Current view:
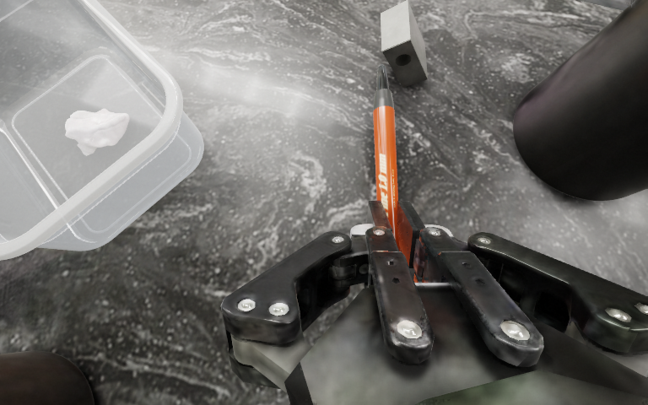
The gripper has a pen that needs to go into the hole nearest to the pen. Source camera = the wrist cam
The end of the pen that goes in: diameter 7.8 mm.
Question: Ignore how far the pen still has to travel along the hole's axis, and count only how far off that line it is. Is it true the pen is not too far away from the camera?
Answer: Yes
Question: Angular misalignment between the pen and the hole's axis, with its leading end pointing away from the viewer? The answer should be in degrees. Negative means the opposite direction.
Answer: 0
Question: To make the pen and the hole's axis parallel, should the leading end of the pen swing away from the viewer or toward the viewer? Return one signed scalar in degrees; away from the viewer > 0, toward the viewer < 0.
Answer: 0
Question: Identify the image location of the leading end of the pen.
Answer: [381, 65]
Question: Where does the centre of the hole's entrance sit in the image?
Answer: [403, 60]
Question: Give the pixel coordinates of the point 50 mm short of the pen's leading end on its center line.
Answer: [384, 130]
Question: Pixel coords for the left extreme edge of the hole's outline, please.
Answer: [395, 61]
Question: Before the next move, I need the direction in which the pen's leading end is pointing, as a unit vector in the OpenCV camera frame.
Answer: [0.02, -0.96, 0.27]
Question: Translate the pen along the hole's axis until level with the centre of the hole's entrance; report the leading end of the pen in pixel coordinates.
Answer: [381, 57]
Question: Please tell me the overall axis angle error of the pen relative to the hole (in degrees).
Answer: 0°
